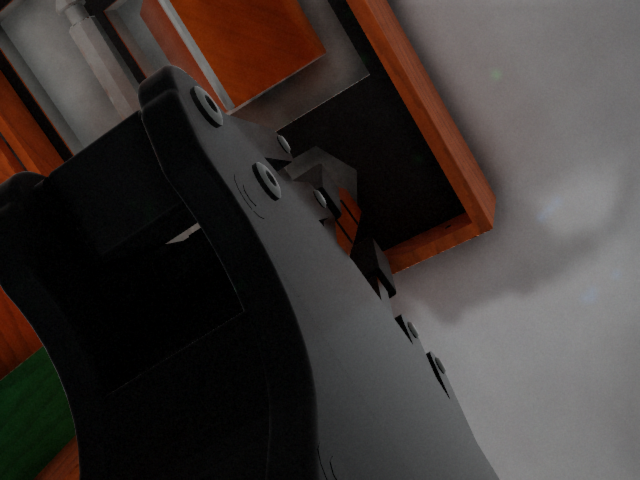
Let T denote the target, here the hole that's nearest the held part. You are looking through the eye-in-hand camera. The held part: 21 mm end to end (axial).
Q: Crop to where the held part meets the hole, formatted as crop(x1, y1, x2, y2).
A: crop(200, 130, 420, 350)
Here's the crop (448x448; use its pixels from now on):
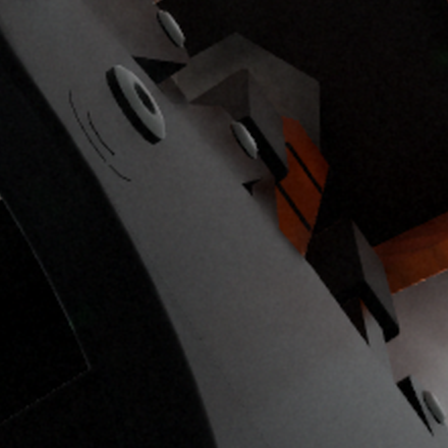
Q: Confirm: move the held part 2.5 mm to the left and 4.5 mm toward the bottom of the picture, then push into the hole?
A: Not yet. That move goes the wrong way. Tilt the held part's rear end 5 deg to the left and 7 deg toward the top of the picture, pivoting on its leading end. Move the held part 2.5 mm to the left and 4.5 mm toward the top of the picture. Then guide it straight in.
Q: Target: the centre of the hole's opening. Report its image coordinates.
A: (239, 124)
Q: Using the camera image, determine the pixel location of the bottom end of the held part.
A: (257, 170)
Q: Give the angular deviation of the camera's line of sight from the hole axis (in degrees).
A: 24 deg
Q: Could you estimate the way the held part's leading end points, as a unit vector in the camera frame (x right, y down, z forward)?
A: [0.18, -0.49, 0.85]
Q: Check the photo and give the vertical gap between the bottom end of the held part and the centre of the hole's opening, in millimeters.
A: 2.0 mm
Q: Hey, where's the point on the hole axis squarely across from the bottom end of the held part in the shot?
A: (234, 129)
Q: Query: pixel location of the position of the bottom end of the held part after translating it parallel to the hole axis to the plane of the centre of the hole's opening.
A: (261, 164)
